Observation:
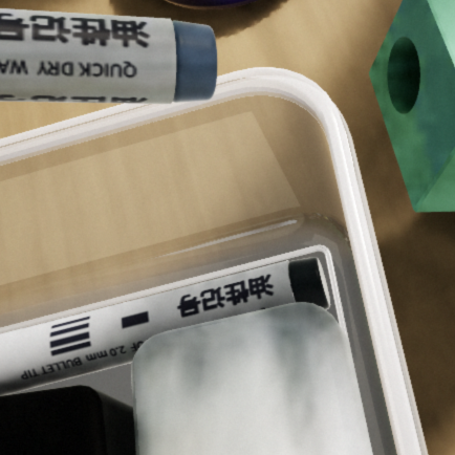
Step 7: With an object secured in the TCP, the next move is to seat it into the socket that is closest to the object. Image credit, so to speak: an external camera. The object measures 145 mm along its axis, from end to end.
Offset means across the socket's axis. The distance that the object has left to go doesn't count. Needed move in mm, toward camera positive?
-4.0 mm
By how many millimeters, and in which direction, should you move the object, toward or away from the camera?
4.0 mm away from the camera
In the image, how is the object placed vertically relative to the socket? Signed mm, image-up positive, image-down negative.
+0.8 mm
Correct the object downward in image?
Yes
